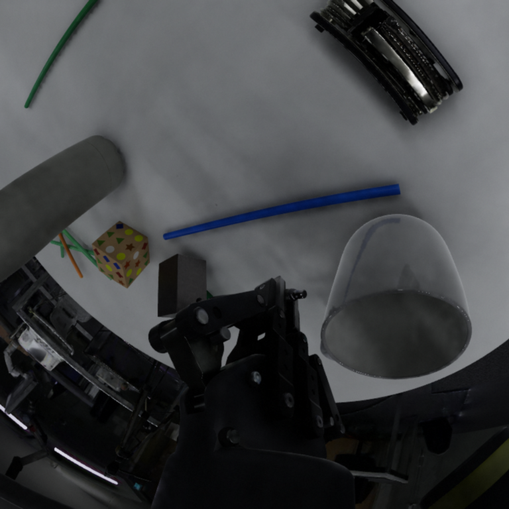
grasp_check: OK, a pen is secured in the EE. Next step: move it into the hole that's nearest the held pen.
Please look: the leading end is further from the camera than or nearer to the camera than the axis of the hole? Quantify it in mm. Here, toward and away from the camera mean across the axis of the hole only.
2.0 mm further

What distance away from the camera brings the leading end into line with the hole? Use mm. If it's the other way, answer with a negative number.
-2.0

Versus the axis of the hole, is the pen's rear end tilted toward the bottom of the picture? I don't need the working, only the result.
Yes

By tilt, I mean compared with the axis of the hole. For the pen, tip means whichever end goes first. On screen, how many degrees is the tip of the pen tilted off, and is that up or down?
4.9°, up

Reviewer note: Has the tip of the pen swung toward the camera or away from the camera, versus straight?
The tip has swung 12.6° away from the camera.
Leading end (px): [208, 300]
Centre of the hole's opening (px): [199, 302]
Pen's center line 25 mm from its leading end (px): [219, 299]
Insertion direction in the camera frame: [-0.73, 0.27, 0.63]
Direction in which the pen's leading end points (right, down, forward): [-0.59, 0.17, 0.79]
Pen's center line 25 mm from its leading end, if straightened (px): [223, 296]
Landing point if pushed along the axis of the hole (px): [201, 301]
